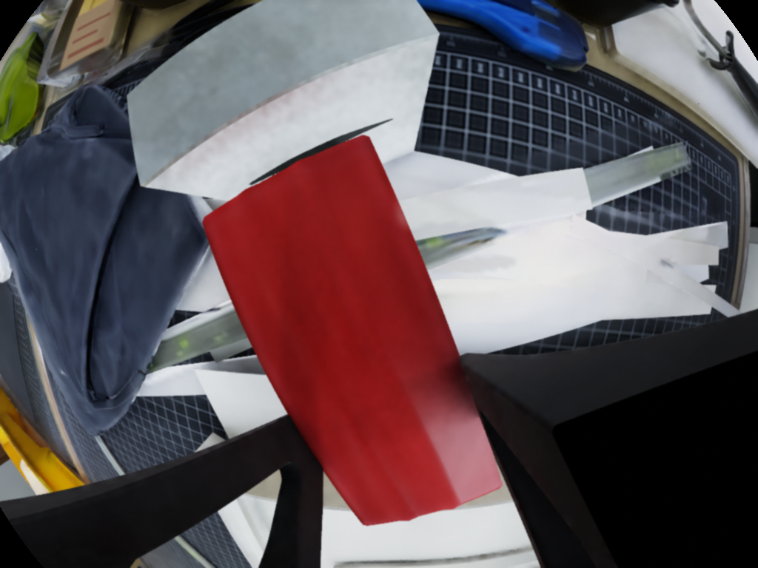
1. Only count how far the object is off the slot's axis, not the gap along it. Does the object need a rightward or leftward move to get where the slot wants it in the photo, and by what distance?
Rightward, 11.6 mm

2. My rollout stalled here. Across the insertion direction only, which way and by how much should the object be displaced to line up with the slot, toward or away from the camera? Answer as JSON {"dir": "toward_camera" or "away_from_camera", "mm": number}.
{"dir": "away_from_camera", "mm": 15.2}

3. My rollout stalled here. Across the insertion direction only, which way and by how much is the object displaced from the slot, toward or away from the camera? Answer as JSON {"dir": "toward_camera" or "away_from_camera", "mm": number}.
{"dir": "toward_camera", "mm": 15.2}

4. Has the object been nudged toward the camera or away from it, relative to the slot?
Toward it
